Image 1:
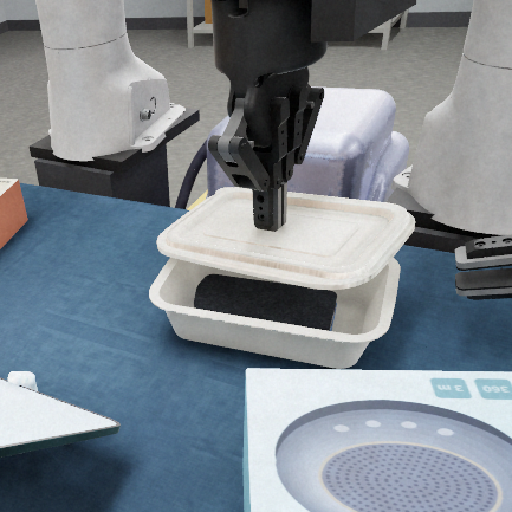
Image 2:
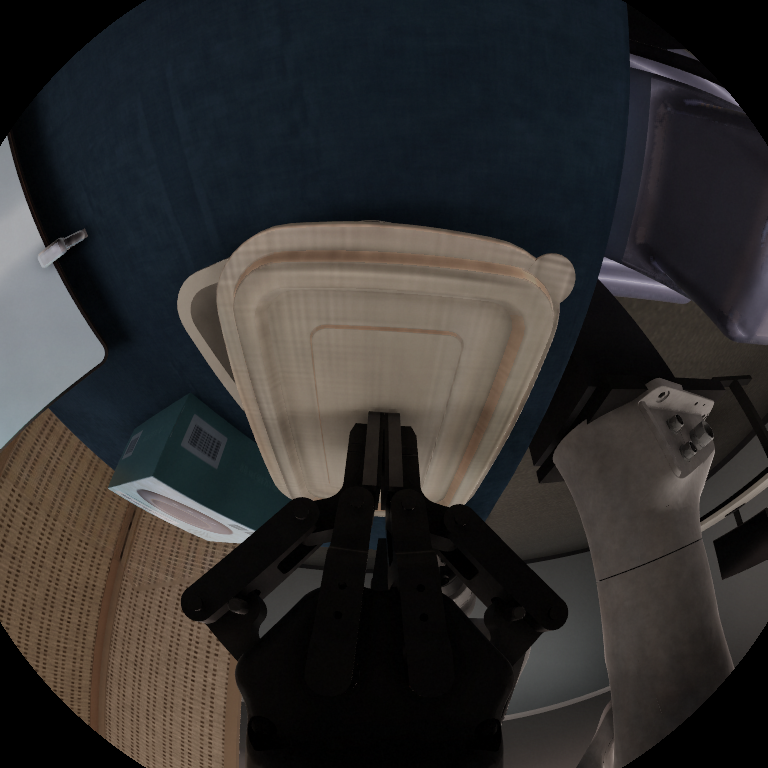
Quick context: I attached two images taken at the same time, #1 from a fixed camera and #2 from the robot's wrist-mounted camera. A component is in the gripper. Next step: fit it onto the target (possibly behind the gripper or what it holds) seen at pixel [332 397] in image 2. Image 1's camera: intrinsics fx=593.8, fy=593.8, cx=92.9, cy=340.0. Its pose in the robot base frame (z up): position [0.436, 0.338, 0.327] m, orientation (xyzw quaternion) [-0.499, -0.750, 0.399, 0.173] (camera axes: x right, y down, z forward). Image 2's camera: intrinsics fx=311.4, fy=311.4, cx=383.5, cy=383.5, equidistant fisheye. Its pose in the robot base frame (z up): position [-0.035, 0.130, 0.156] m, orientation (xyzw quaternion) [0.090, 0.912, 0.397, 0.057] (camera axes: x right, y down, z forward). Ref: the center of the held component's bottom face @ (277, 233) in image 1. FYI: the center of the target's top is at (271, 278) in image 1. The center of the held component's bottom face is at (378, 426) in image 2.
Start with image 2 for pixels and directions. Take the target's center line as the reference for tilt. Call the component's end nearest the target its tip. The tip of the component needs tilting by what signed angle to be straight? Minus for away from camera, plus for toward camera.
+5°

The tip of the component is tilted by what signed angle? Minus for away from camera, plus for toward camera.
-5°

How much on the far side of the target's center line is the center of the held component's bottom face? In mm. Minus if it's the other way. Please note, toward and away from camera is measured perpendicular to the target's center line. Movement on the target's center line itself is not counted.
-13.2

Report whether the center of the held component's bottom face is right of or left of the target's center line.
Right

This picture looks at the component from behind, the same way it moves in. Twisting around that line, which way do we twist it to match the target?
Counterclockwise.

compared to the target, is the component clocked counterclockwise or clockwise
clockwise

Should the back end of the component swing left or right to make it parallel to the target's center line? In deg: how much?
Right, 1°

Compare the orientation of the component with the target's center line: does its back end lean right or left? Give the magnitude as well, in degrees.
Left, 1°
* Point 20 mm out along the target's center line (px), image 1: (272, 257)
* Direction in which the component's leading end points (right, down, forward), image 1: [0.21, 0.80, 0.57]
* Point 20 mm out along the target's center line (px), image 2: (327, 427)
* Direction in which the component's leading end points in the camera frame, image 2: [0.03, -0.66, 0.75]
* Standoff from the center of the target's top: 25.1 mm
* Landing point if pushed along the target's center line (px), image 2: (380, 387)
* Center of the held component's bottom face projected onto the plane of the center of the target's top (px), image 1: (275, 259)
